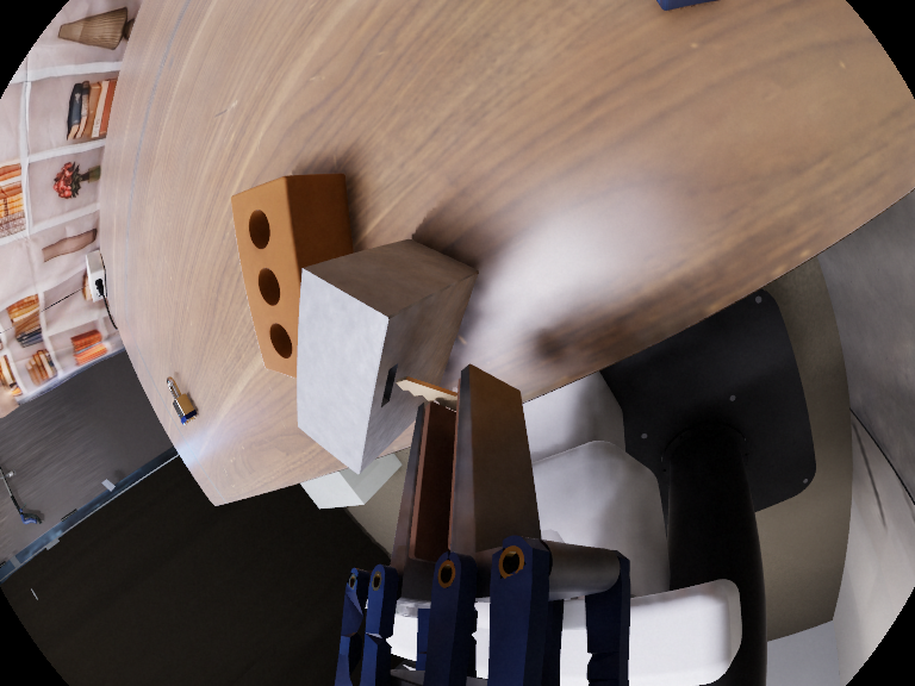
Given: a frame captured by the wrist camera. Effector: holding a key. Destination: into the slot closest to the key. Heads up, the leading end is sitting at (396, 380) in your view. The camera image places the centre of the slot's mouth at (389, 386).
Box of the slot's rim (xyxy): [380, 362, 398, 408]
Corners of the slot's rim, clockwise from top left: (389, 369), (398, 362), (389, 401), (380, 408)
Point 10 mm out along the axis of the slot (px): (412, 401)
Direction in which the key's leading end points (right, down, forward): [-0.94, -0.33, -0.09]
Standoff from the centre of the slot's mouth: 0.0013 m
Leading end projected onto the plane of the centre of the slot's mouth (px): (393, 378)
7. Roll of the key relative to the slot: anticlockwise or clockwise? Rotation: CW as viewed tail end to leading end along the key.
Anticlockwise
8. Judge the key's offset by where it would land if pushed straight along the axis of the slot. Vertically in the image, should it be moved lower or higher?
Lower
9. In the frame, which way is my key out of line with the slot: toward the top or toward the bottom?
top
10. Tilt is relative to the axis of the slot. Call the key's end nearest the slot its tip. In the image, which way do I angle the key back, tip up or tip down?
Tip up
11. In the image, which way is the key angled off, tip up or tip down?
Tip down
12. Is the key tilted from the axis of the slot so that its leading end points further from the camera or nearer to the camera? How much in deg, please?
18° nearer
